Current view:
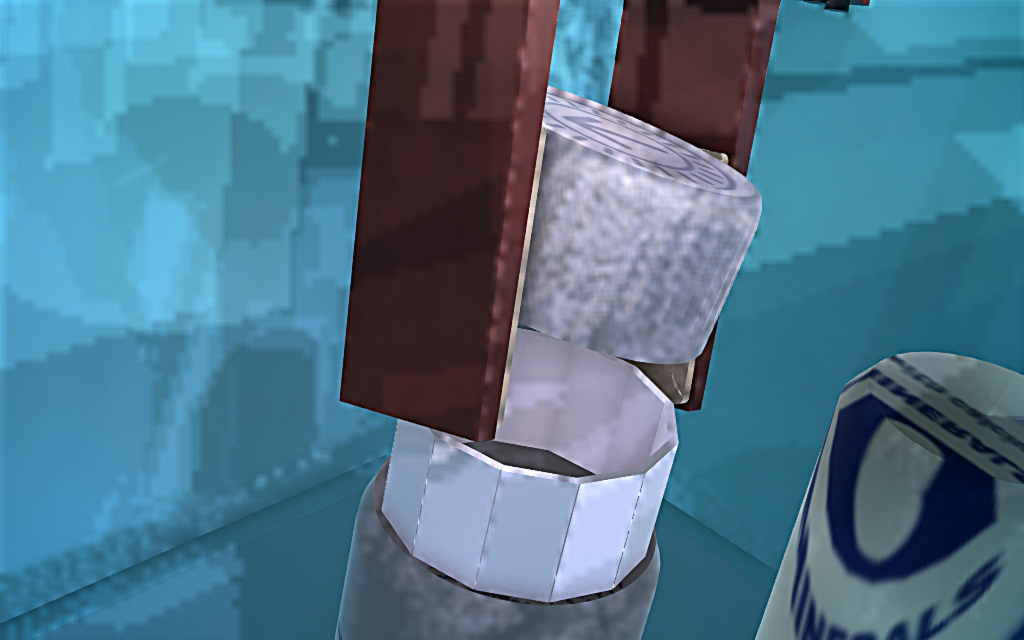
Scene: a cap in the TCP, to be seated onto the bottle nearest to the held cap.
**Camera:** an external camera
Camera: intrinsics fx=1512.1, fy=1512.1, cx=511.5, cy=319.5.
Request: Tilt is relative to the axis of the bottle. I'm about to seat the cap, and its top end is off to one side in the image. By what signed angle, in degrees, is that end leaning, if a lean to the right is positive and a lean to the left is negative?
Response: 9°
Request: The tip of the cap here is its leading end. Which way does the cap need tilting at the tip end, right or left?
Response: Right
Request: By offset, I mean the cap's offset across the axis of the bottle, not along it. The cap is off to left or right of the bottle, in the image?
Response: Left
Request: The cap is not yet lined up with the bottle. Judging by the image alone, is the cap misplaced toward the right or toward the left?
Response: Toward the left
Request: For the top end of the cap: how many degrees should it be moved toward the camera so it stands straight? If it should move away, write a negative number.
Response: +12°
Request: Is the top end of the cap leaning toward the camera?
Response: No
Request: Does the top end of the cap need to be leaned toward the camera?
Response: Yes
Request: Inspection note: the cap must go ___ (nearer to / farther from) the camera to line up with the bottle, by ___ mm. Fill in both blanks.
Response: Nearer to, 7.1 mm
